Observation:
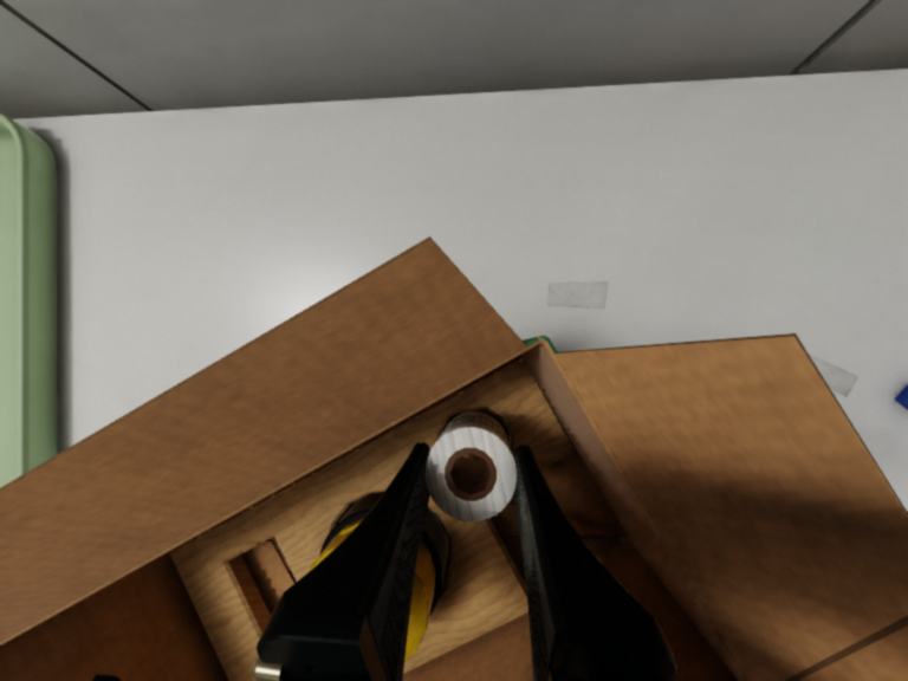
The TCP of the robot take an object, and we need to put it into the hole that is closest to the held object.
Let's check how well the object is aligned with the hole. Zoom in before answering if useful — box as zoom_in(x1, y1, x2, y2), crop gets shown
zoom_in(410, 360, 560, 510)
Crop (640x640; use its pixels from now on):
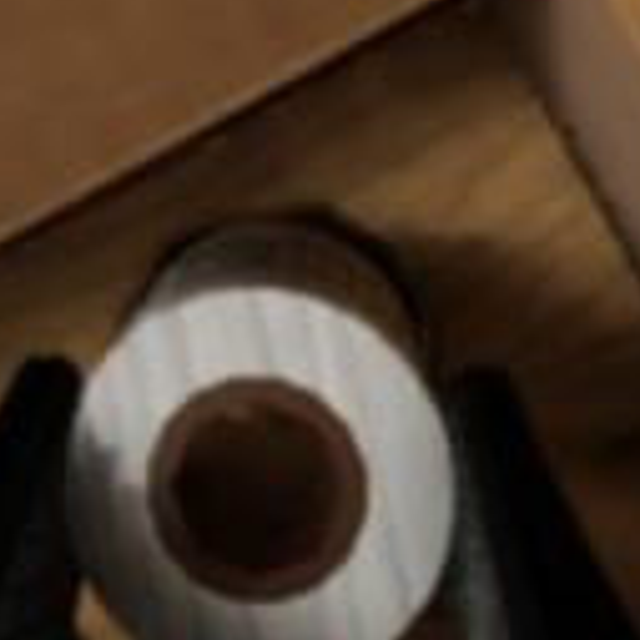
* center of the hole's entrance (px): (276, 363)
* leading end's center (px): (272, 369)
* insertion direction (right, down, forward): [0.09, 0.02, 1.00]
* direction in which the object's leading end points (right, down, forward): [0.09, 0.09, 0.99]
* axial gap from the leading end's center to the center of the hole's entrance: 3.8 mm
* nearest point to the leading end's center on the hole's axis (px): (275, 372)
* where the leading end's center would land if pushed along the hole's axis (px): (273, 360)
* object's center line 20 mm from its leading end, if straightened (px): (267, 425)
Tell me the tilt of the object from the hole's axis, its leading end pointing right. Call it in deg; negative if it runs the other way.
0.4
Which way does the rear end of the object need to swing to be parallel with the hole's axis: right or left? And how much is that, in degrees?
0.4 degrees right
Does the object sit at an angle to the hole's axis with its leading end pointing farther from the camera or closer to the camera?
farther
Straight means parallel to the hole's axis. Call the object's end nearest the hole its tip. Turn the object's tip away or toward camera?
toward
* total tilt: 3.7 degrees
